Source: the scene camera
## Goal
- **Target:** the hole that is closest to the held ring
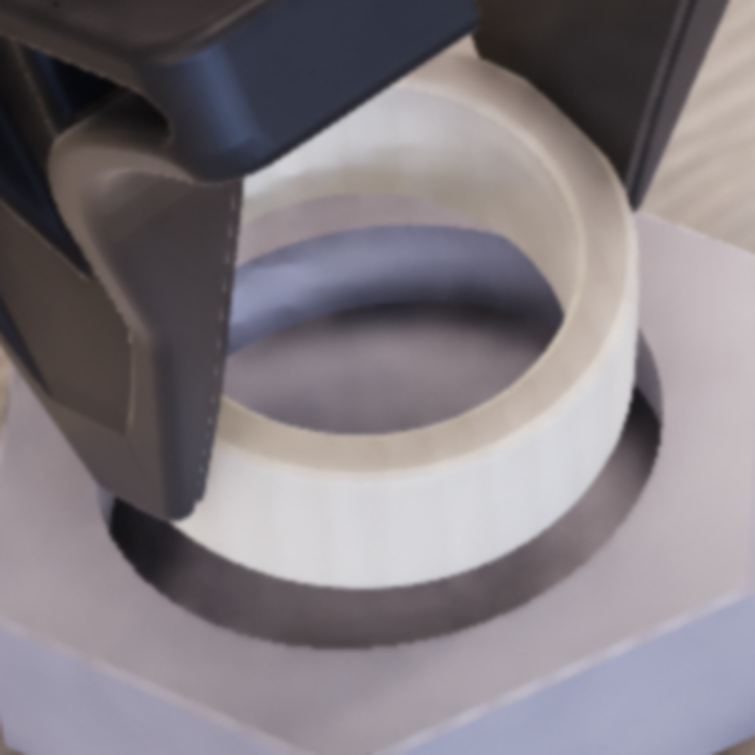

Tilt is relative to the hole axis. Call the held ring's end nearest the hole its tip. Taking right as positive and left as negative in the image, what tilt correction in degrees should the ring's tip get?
6°
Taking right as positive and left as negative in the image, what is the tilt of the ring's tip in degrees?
-6°
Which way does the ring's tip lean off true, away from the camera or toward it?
Away
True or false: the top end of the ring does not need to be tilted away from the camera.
False
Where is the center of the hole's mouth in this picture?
(376, 430)
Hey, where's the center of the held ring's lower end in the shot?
(364, 362)
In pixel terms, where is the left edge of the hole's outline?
(92, 484)
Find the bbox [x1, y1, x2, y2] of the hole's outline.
[94, 224, 662, 649]
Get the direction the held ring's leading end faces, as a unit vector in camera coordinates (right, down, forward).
[0.03, 0.60, 0.80]
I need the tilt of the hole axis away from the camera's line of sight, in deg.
44°
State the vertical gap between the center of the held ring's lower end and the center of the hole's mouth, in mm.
7.8 mm
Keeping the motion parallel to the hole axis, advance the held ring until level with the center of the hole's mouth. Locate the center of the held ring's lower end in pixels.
(376, 430)
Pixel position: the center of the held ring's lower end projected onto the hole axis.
(363, 363)
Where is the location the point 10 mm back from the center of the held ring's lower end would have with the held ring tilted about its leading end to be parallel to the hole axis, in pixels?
(347, 274)
